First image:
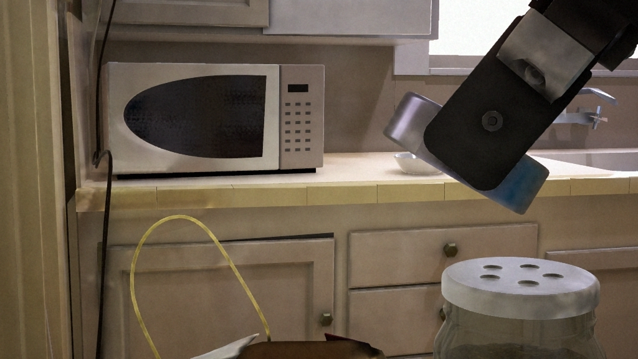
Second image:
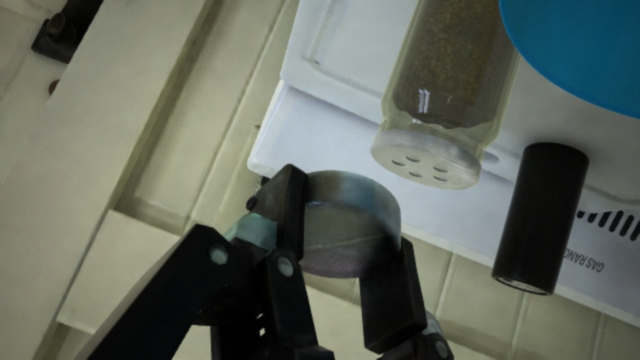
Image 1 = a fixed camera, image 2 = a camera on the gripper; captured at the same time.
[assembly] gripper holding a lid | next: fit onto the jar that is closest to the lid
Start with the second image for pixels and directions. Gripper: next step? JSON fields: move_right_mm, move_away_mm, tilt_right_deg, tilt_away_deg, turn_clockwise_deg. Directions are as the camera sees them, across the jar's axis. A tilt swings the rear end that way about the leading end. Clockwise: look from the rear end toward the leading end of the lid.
{"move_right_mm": 22.8, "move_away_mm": -5.0, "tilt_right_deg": -13, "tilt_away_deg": 28, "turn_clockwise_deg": 0}
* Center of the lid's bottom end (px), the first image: [451, 174]
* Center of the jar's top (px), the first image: [518, 273]
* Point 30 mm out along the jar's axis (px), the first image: [521, 156]
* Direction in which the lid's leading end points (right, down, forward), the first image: [-0.50, 0.86, 0.13]
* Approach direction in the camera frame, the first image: [0.02, 0.99, 0.13]
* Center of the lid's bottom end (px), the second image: [336, 212]
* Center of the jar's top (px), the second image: [421, 169]
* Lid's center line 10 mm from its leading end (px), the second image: [334, 235]
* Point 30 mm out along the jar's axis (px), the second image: [394, 250]
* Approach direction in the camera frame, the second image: [0.35, -0.91, 0.22]
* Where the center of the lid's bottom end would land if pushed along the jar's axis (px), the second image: [358, 152]
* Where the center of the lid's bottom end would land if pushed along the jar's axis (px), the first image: [450, 256]

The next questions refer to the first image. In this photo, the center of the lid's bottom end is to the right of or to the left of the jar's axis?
Left

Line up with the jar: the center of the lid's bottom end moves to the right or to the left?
Right
